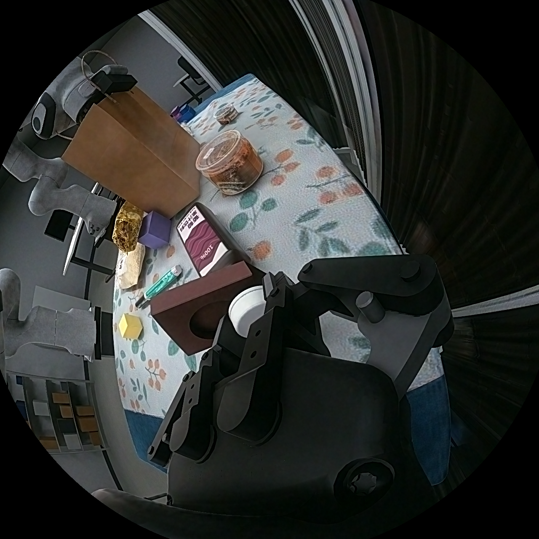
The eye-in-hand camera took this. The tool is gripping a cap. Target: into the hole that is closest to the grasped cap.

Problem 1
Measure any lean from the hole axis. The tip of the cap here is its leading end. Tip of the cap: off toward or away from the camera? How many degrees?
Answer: Away, 2°
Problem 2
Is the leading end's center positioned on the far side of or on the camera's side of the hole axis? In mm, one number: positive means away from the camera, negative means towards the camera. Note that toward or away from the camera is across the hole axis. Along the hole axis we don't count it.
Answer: -9
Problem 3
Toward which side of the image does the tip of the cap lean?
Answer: Right
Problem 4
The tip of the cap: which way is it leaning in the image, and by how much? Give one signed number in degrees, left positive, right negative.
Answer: -2°
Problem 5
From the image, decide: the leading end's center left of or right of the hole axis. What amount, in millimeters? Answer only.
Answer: 29 mm right
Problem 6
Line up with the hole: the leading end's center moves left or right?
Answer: left
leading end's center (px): (254, 306)
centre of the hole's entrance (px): (217, 321)
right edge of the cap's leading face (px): (279, 296)
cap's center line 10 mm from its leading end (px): (259, 316)
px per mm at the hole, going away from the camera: 0.8
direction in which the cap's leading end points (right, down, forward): [-0.40, -0.55, 0.74]
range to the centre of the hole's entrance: 15.0 cm
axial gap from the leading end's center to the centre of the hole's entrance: 9 mm
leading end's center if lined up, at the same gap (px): (221, 330)
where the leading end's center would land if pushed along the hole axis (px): (249, 298)
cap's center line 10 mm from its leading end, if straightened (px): (260, 317)
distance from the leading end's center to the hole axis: 30 mm
